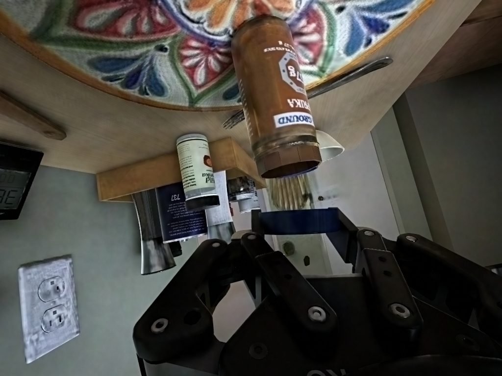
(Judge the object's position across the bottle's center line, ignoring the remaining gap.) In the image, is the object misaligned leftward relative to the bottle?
Yes
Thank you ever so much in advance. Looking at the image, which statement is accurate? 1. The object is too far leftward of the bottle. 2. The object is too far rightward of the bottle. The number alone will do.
1
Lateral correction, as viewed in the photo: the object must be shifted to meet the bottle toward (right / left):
Right
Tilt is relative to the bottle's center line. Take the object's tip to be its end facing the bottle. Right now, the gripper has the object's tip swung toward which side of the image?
Right
